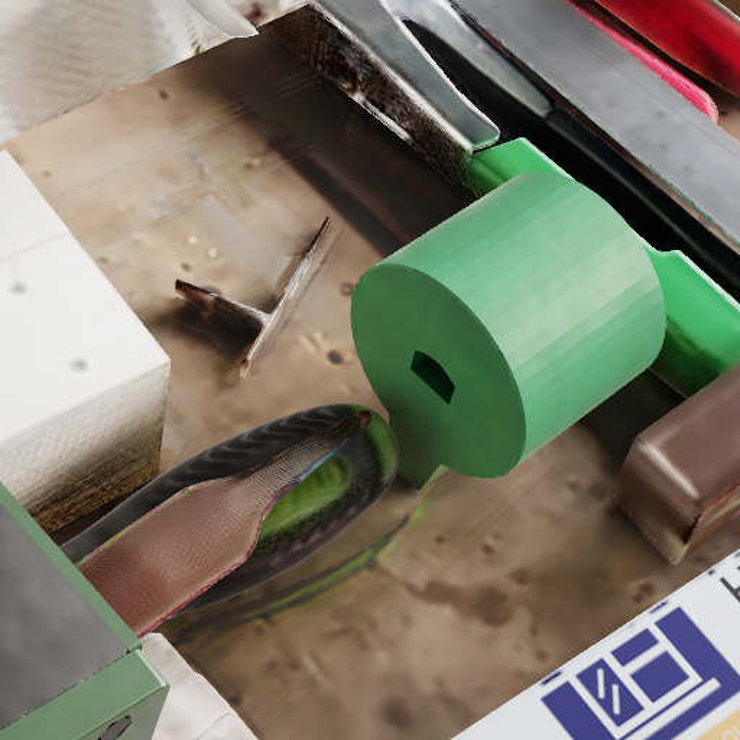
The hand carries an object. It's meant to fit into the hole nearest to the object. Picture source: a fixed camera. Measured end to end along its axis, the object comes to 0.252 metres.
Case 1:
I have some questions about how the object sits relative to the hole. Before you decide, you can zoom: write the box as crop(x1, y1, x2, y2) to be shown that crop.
crop(240, 280, 520, 560)
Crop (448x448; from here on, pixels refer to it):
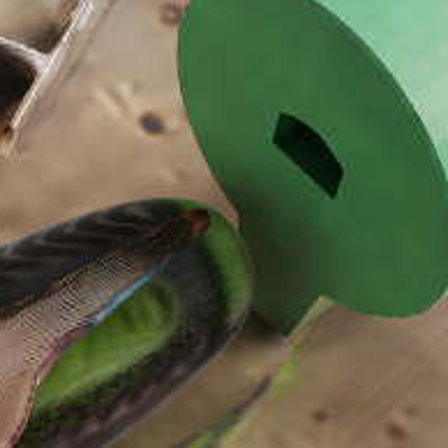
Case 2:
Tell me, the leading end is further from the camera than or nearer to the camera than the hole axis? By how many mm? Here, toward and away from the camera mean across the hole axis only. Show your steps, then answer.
Leading end at (205, 215), hole at (308, 151)
Gap along the axis ≈ 18.3 mm
Pushed straight in, it lands at (292, 154)
Its miss has a component of 15.8 px further from the camera
Scale that way ≈ 3.41 px/mm
Offset = 15.8 / 3.41 = 4.6 mm
=> 4.6 mm further
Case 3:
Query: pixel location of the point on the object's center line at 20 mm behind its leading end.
(104, 284)
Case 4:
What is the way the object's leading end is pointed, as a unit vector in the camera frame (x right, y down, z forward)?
[0.74, -0.49, 0.46]
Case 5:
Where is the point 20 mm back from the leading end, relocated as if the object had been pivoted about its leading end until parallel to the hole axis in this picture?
(106, 283)
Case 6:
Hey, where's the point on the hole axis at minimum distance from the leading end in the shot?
(221, 211)
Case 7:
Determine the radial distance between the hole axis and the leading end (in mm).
4.7
